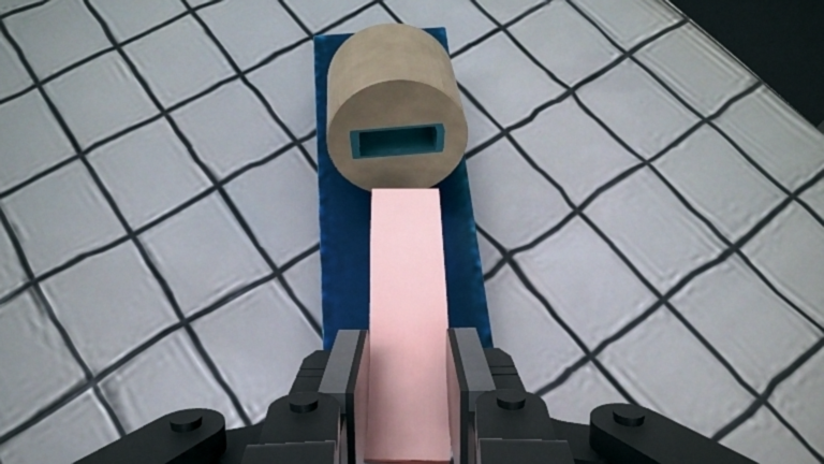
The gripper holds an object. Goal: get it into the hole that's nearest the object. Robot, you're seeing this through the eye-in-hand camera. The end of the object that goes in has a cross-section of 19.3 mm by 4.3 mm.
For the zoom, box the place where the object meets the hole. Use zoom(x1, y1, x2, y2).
zoom(220, 60, 580, 420)
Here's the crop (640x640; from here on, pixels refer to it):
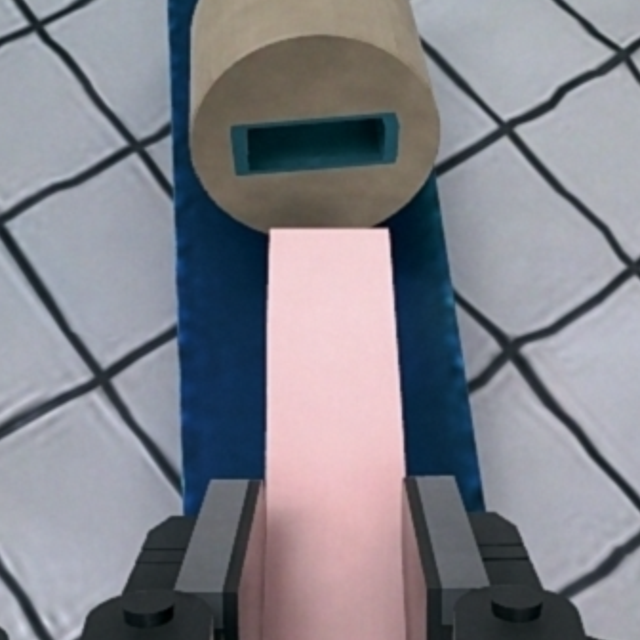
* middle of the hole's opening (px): [316, 144]
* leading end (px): [330, 233]
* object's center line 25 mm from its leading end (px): [331, 374]
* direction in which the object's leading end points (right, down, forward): [-0.01, -0.86, 0.51]
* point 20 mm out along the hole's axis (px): [324, 218]
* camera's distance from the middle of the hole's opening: 20.4 cm
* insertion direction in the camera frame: [-0.08, -0.68, 0.73]
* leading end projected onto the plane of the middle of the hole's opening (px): [320, 155]
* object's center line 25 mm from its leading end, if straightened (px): [343, 344]

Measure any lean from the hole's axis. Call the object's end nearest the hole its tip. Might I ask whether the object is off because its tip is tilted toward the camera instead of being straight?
Yes

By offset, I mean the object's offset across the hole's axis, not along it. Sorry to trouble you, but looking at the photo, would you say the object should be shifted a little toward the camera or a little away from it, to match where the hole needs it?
toward

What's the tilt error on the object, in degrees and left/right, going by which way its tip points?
5° right

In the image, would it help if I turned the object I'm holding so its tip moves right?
No

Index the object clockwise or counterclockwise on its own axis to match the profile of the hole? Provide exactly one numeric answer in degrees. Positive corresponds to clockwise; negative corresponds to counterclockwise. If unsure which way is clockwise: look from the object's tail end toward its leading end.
-1
